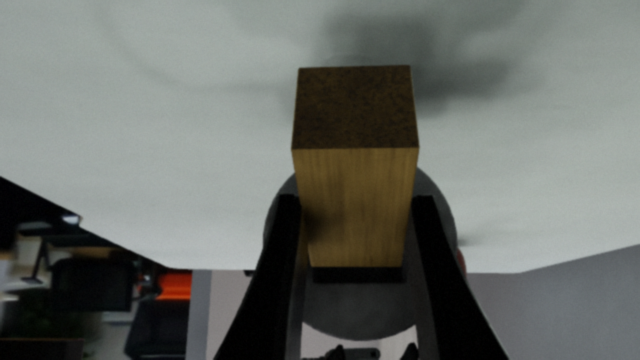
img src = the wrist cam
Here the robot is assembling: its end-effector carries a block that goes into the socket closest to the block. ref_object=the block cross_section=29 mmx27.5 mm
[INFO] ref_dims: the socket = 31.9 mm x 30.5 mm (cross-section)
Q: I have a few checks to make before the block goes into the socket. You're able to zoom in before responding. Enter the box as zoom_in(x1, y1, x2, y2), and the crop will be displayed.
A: zoom_in(230, 80, 510, 360)
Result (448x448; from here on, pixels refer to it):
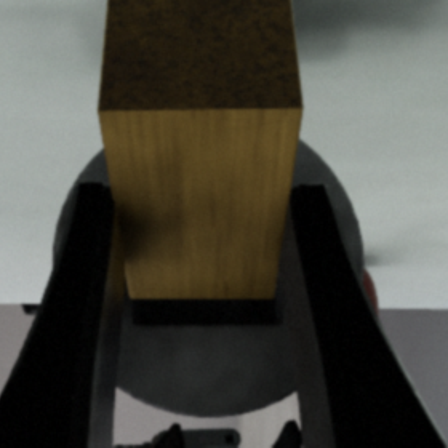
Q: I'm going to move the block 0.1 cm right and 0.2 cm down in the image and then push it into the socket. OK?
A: Not yet. Swing the block's rear end 20 deg down in the image, pivoting on its leading end. Then make that move, and guide it straight in.
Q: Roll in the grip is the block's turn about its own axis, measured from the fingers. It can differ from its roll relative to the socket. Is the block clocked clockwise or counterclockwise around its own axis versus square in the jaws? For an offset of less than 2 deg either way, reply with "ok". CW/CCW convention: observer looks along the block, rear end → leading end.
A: ok
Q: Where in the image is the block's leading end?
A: (200, 239)
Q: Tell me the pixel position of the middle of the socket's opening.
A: (206, 254)
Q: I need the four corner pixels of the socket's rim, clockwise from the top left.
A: (133, 187), (277, 185), (283, 325), (132, 325)
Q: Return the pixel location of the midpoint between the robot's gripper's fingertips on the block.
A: (200, 214)
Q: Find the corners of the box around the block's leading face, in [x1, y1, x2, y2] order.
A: [128, 184, 275, 299]
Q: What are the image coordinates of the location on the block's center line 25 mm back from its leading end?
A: (200, 169)
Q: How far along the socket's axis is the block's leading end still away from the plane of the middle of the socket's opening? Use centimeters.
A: Unclear when looking along the axis: roughly 0 to 1.3 cm. A side view would help.
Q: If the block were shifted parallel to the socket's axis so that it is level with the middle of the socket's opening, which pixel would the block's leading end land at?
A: (200, 245)
